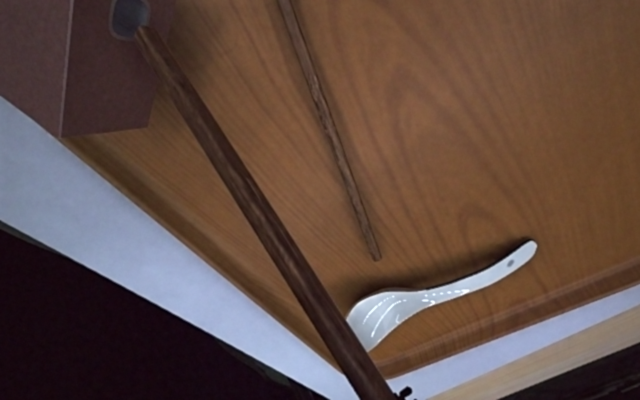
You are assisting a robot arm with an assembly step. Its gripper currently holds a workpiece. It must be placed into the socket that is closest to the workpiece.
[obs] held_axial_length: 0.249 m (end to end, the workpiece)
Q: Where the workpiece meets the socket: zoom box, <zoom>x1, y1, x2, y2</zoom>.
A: <zoom>40, 0, 260, 220</zoom>
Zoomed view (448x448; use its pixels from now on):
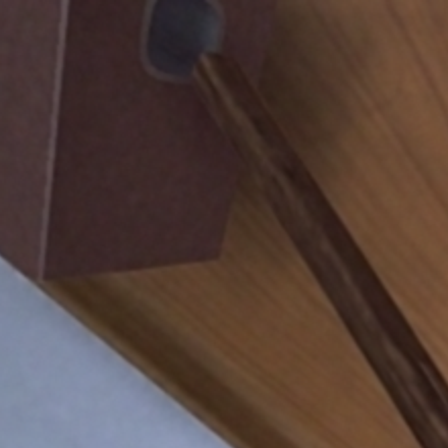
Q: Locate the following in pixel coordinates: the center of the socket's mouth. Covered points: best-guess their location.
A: (184, 37)
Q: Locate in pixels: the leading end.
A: (213, 69)
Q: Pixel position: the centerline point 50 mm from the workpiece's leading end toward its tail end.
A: (394, 351)
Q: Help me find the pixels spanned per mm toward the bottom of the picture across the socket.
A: 6.9
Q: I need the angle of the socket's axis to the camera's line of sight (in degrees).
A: 43 deg
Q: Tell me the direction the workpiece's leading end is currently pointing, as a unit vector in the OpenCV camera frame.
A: [-0.56, -0.80, 0.22]
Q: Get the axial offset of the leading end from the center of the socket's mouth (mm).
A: 11.0 mm
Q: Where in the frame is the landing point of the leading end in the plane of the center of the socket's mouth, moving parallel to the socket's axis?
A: (156, 33)
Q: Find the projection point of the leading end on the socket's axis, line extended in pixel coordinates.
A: (239, 72)
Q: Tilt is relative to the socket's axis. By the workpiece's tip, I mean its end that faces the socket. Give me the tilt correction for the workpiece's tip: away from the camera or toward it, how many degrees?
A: Toward the camera, 8°
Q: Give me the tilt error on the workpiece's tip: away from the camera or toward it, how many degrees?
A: Away from the camera, 8°
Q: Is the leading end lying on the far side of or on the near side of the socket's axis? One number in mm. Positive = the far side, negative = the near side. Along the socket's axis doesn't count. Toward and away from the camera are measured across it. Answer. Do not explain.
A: -4.1
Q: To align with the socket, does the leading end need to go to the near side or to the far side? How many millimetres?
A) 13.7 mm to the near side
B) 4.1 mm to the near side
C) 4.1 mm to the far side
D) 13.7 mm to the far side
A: C
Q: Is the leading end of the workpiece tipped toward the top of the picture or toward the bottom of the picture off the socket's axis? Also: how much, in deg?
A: Up, 20 deg
